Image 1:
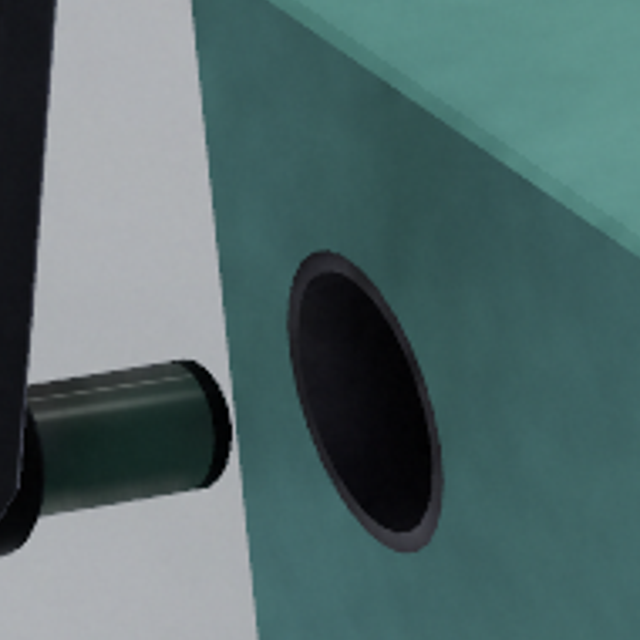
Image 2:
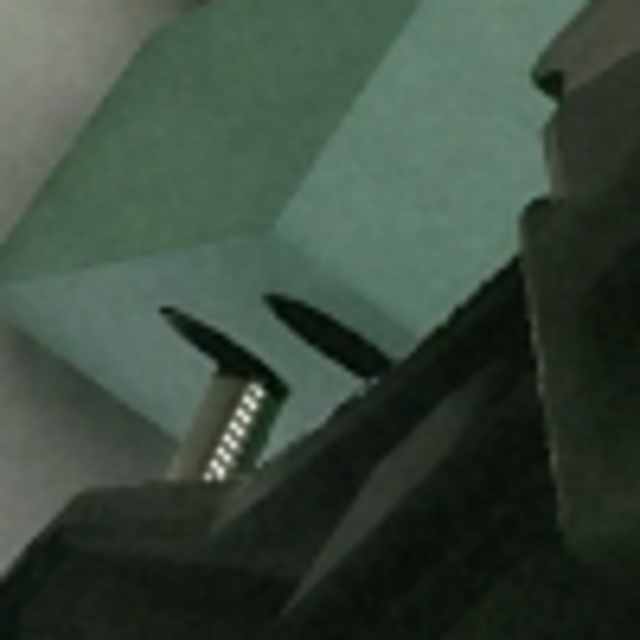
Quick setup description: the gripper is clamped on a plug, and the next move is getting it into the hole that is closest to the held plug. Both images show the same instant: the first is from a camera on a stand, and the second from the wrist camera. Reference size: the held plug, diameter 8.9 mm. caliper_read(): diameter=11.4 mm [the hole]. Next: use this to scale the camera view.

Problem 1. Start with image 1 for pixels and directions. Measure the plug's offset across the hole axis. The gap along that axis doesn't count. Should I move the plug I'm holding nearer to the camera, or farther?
I should move it nearer.
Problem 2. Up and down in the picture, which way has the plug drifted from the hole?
Up
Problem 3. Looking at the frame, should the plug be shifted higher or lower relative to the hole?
Lower
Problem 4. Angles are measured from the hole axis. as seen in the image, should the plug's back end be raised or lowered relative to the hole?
it should be lowered.
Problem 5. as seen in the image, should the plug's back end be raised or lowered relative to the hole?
it should be lowered.
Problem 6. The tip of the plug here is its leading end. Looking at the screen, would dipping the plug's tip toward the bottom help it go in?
No
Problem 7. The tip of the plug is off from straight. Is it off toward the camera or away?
away
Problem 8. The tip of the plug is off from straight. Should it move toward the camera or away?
toward
